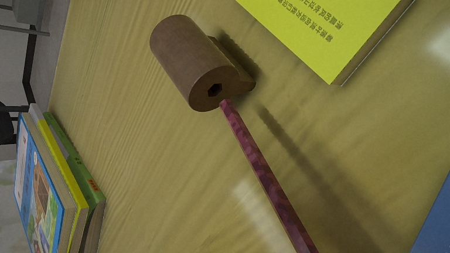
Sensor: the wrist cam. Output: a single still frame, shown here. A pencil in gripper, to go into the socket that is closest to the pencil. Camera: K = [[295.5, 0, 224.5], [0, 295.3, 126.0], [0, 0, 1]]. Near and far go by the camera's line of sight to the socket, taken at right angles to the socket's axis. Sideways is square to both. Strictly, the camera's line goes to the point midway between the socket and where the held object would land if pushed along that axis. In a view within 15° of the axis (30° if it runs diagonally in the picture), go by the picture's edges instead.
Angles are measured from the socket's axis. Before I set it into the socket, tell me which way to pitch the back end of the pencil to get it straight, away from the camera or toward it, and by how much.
Away from the camera by 8°
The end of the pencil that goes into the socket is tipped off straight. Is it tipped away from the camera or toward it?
away
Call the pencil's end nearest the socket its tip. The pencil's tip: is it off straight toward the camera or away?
Away, by 8°.
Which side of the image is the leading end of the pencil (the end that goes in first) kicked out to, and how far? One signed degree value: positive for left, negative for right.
-7°
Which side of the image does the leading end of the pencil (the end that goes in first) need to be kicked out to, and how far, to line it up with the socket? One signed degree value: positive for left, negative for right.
7°
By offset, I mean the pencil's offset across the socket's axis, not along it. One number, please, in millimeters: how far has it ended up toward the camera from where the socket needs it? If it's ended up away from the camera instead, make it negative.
-2.4 mm
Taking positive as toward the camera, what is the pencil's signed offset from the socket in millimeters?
-2.4 mm
